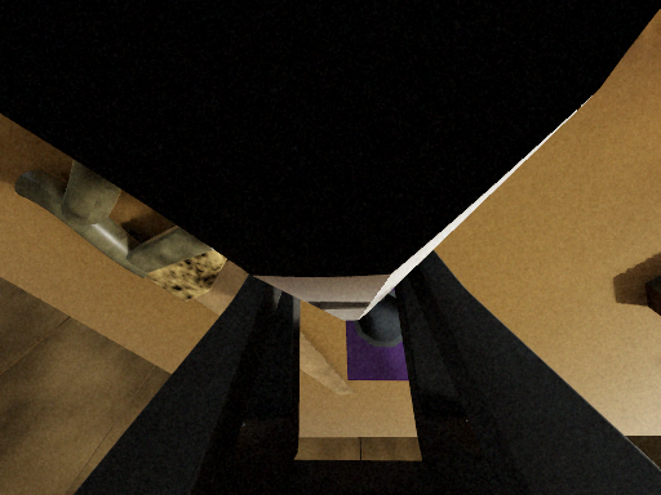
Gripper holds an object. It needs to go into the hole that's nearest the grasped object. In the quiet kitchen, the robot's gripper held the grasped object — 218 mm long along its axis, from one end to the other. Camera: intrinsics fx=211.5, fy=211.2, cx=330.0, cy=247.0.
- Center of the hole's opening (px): [381, 315]
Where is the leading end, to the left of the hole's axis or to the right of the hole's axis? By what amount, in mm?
Left, 23.3 mm
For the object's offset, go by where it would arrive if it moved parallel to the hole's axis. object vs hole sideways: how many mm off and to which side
23.3 mm, left
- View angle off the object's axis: 7 degrees
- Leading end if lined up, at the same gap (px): [381, 314]
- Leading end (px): [349, 297]
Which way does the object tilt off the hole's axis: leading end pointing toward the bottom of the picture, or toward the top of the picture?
Up
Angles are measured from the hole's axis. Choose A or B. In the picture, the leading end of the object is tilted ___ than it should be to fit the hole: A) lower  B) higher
B
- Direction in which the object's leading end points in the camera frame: [0.10, 0.34, 0.93]
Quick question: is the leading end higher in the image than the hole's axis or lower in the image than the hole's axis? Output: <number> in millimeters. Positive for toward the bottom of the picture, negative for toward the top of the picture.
-13.9
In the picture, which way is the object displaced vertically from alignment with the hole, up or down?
Up
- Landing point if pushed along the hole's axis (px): [350, 299]
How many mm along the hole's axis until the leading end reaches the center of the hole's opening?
Hard to tell when looking along the axis: probably 0 to 15 mm. A side view would settle it.
